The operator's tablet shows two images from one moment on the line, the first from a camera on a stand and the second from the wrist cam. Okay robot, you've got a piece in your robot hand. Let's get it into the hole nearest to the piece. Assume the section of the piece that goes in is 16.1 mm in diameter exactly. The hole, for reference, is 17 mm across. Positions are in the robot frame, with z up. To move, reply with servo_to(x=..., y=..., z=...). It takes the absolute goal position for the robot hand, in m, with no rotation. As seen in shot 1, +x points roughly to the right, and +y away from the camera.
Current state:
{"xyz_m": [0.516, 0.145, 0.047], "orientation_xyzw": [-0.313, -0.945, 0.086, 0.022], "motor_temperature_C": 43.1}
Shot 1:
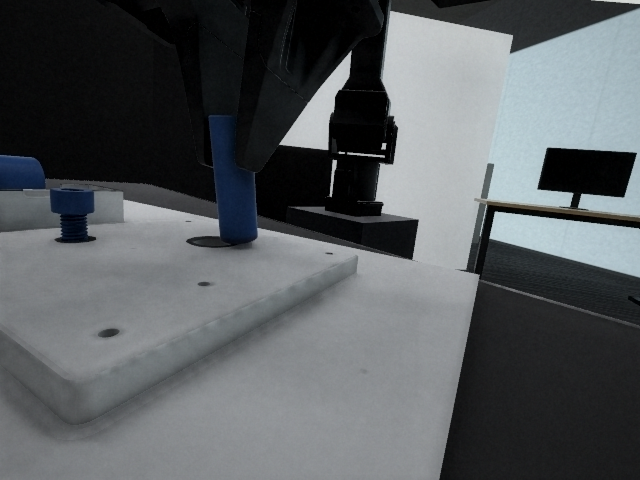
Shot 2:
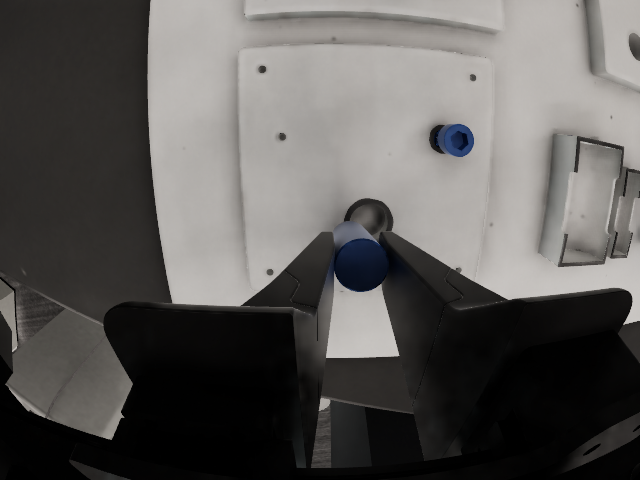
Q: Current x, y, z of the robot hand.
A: [0.516, 0.145, 0.047]
